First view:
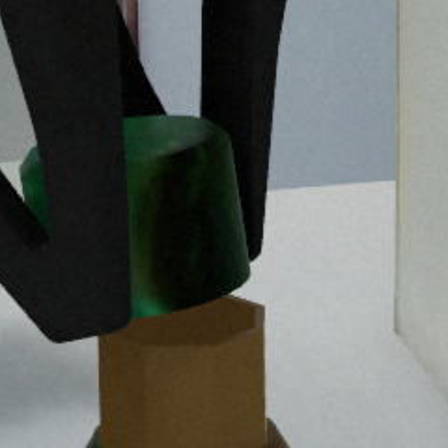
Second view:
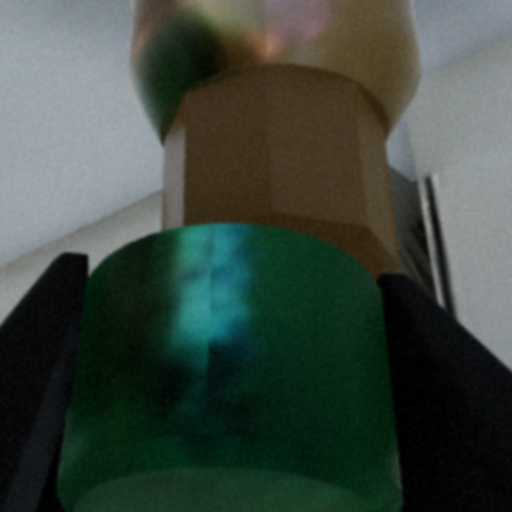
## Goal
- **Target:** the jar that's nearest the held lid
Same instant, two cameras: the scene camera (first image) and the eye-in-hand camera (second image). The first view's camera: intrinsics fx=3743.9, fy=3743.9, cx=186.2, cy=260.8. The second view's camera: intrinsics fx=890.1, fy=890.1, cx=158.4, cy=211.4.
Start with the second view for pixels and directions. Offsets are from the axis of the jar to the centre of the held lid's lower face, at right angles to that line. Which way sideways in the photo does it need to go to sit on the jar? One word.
right

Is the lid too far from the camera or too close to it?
Too close to the camera, by 3.0 mm.

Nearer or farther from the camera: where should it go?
farther

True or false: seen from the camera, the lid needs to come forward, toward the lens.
False

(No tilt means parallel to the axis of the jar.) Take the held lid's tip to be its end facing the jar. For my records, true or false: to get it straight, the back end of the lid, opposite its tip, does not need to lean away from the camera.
False

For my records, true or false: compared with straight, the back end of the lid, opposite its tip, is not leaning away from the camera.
True

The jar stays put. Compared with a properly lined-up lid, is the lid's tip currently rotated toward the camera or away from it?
The tip is rotated 7° away from the camera.
